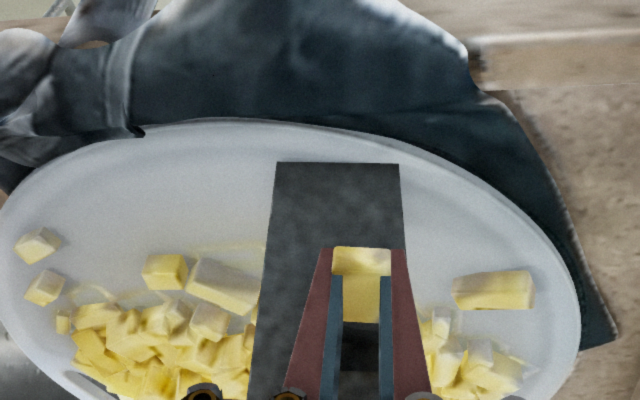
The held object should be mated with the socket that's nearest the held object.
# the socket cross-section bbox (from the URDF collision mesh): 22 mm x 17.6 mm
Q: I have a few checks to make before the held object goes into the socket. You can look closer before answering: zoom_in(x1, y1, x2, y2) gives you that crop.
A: zoom_in(260, 190, 470, 400)
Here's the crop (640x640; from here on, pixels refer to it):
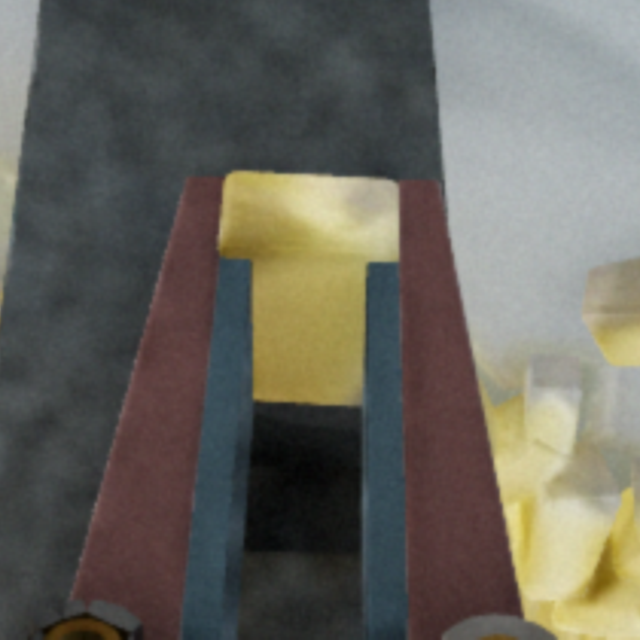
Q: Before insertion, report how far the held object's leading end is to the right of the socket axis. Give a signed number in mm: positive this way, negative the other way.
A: 0
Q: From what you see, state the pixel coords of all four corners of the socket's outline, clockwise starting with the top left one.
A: (190, 401), (400, 406), (408, 555), (185, 549)
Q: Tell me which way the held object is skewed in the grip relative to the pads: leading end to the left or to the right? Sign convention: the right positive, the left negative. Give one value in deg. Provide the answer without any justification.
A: -2
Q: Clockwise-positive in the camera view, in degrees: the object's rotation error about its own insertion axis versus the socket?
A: 3°
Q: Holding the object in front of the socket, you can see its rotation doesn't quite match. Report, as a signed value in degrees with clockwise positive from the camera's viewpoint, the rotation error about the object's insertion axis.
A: +3 degrees
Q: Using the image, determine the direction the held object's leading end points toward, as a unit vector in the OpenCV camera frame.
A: [-0.01, 0.86, 0.51]
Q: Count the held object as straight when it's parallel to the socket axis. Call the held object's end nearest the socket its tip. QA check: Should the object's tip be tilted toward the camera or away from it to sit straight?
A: The tip should be tilted 14° away from the camera.
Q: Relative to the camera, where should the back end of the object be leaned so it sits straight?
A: Toward the camera
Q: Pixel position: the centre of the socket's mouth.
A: (296, 475)
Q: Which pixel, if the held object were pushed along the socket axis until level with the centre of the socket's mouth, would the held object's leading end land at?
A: (301, 399)
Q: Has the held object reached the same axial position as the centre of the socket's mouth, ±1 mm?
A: No
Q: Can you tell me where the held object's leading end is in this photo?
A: (303, 364)
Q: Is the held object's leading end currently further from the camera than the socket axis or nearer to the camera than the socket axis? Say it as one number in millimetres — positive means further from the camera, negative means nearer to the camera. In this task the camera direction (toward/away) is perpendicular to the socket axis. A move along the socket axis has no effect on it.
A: 9
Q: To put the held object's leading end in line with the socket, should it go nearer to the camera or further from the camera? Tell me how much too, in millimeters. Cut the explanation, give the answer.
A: Nearer, 9 mm
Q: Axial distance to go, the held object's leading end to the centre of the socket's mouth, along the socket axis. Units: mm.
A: 6 mm
